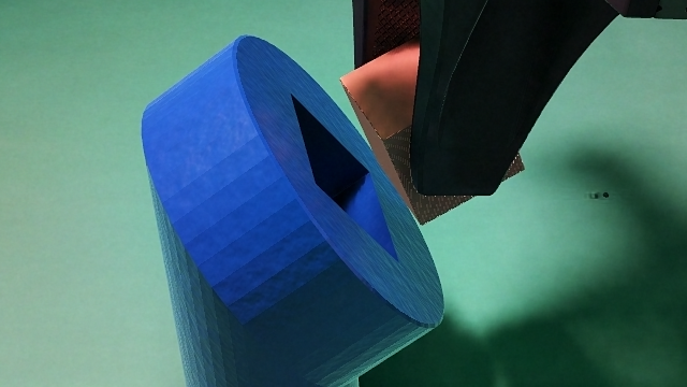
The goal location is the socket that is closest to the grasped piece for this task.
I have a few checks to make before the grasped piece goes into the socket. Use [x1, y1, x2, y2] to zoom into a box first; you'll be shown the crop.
[180, 40, 490, 350]
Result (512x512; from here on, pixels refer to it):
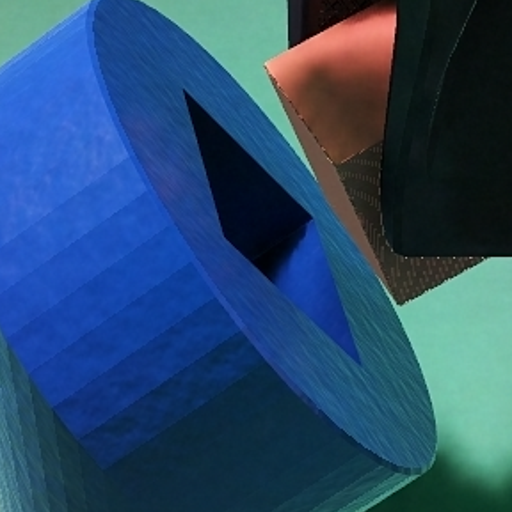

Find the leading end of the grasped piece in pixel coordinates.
[330, 184]

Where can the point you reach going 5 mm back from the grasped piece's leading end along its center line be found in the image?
[359, 169]

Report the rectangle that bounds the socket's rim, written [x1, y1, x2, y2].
[182, 87, 363, 369]

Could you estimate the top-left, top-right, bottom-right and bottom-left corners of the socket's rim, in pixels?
[182, 87], [313, 218], [363, 369], [224, 237]

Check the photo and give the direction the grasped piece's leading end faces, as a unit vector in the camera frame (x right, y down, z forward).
[-0.88, 0.48, -0.05]

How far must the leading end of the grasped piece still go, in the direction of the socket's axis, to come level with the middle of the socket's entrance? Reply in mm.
10 mm

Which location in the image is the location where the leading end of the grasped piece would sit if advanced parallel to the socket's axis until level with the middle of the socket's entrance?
[275, 222]

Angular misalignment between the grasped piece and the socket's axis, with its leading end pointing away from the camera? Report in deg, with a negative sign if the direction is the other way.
-18

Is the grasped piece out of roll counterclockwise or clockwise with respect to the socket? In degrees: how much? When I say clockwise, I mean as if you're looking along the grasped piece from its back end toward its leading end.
0 degrees

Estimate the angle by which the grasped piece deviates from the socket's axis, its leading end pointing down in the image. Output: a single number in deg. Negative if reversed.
-6

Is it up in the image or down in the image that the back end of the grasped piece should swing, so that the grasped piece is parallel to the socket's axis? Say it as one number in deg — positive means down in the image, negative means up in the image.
-6

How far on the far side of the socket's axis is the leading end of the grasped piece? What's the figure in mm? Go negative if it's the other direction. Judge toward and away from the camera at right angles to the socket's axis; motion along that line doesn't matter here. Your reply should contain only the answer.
+3
